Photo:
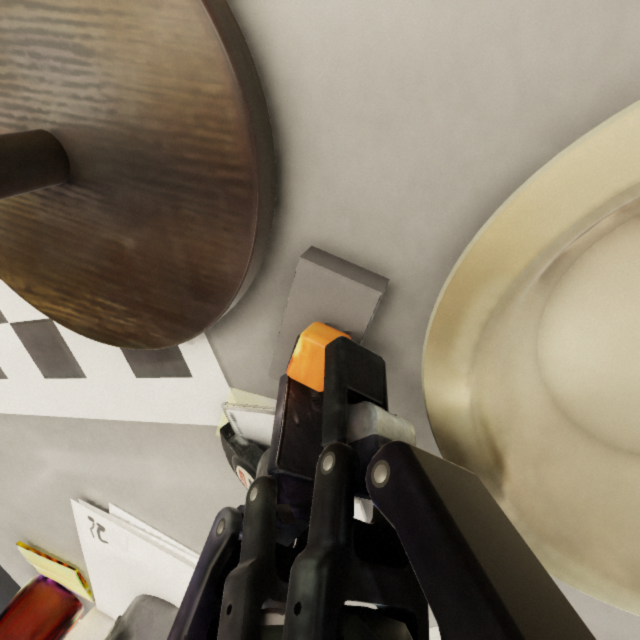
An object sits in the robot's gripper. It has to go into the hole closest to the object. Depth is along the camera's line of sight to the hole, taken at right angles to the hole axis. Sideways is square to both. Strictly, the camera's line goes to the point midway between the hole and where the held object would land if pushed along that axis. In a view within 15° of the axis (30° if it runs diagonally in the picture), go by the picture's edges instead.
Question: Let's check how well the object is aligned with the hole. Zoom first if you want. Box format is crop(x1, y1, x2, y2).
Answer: crop(260, 260, 430, 430)
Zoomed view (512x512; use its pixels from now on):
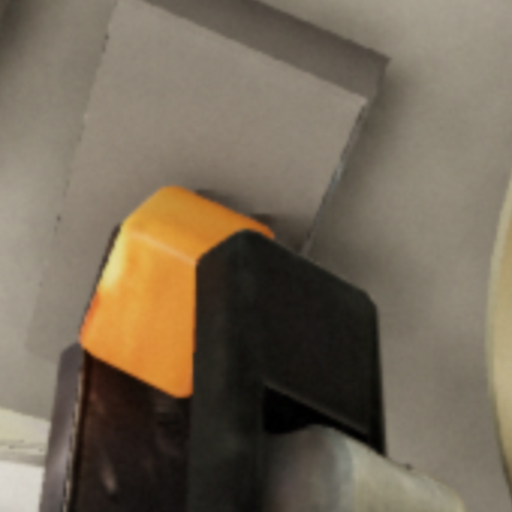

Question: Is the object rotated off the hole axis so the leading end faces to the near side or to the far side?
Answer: far side

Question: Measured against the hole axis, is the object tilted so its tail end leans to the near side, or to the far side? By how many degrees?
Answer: near side, 4 deg

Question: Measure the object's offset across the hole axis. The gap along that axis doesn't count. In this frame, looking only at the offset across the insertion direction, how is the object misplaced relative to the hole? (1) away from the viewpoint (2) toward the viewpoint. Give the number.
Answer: 2

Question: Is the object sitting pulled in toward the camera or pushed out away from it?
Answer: Pulled in toward the camera, 11 mm.

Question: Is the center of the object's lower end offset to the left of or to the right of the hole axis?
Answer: right
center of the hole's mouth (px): x=156, y=305
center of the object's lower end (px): x=197, y=267
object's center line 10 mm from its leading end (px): x=160, y=302
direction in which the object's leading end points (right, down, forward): [0.45, -0.35, 0.82]
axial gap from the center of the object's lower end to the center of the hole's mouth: 3 mm
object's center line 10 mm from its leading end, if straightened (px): x=168, y=314
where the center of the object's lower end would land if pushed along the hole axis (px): x=204, y=256
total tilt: 10 deg
